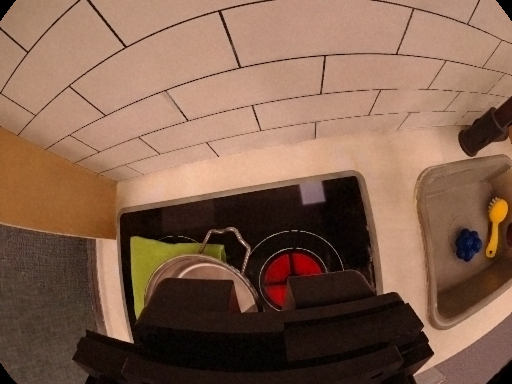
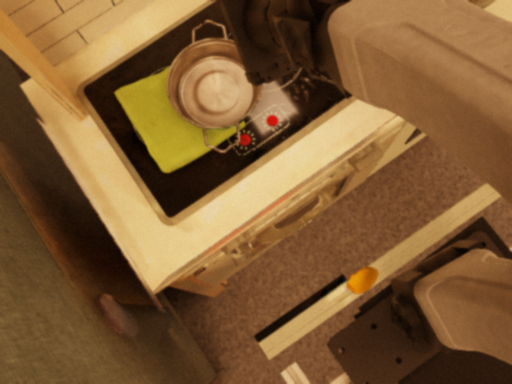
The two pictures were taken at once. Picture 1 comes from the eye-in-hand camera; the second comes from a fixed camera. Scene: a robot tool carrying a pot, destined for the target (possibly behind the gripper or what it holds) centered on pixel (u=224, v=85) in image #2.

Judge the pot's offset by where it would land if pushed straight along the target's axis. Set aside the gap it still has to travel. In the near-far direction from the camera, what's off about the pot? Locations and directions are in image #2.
It's too near the camera.
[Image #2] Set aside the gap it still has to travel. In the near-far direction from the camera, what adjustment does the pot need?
Move it farther from the camera.
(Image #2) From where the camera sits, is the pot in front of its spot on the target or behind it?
in front
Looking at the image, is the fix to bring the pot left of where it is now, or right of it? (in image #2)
The fix is to bring it right.
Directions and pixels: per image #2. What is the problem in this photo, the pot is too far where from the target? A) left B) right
A
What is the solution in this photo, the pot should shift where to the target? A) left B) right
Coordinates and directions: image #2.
B
